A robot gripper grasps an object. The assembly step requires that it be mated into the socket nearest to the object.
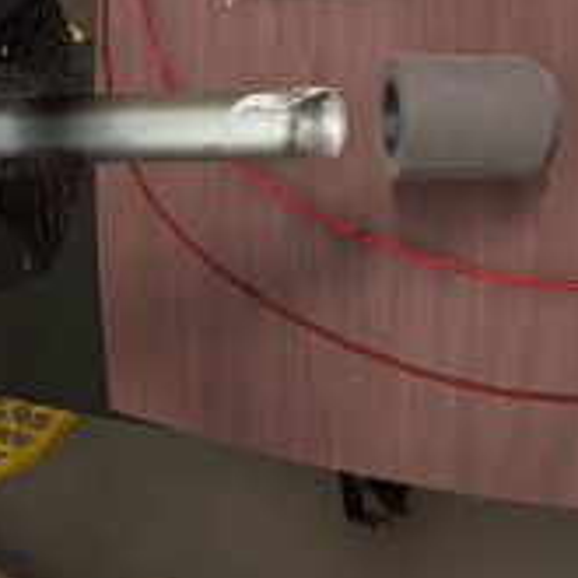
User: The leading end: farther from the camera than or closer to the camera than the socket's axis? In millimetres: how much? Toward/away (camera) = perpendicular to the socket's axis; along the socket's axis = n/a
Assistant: Hard to tell from this view: somewhere between 17 mm closer and 3 mm farther. A closer look or another angle would help.
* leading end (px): (341, 123)
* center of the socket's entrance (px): (390, 117)
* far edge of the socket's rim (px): (382, 117)
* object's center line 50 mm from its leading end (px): (179, 126)
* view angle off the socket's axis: 76°
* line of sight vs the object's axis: 80°
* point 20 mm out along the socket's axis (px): (330, 117)
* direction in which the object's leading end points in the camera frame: [0.99, -0.02, 0.14]
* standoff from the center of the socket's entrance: 18 mm
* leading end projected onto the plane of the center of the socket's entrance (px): (398, 123)
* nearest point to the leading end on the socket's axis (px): (336, 117)
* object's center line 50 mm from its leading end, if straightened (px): (179, 125)
